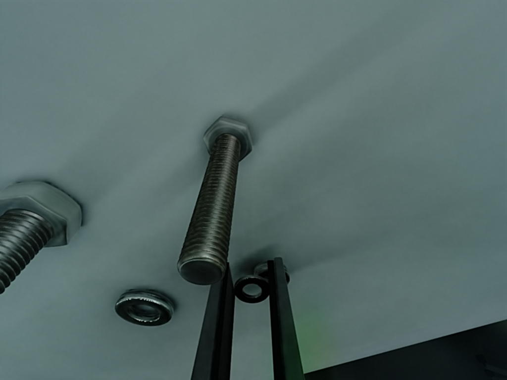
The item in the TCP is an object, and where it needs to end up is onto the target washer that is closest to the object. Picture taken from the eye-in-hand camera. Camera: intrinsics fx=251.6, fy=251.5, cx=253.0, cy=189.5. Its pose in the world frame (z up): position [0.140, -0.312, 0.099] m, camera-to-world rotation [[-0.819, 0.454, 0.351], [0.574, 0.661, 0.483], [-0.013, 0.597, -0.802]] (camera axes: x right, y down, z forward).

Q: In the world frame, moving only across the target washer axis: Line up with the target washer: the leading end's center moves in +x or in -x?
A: -x

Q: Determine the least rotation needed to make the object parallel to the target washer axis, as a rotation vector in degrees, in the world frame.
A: [-8, 6, 0]

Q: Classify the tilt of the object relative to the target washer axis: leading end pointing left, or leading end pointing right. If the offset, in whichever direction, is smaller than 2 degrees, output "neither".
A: neither

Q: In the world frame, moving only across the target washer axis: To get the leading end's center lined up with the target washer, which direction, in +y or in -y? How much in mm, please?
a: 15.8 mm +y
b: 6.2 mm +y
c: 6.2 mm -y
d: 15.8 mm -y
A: b

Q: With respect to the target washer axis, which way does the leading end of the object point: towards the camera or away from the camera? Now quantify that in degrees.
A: 10 degrees away

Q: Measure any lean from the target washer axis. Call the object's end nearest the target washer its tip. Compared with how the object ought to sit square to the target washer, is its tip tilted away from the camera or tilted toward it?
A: Away from the camera

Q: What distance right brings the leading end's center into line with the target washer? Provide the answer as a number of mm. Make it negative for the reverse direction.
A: 11.2

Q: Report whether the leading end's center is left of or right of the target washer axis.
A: left
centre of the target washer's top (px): [272, 280]
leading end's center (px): [252, 288]
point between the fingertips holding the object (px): [250, 277]
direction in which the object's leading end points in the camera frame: [0.01, -0.44, 0.90]
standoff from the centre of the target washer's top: 4.5 mm
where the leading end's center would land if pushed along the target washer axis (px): [252, 280]
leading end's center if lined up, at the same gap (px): [272, 288]
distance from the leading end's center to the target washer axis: 11.2 mm
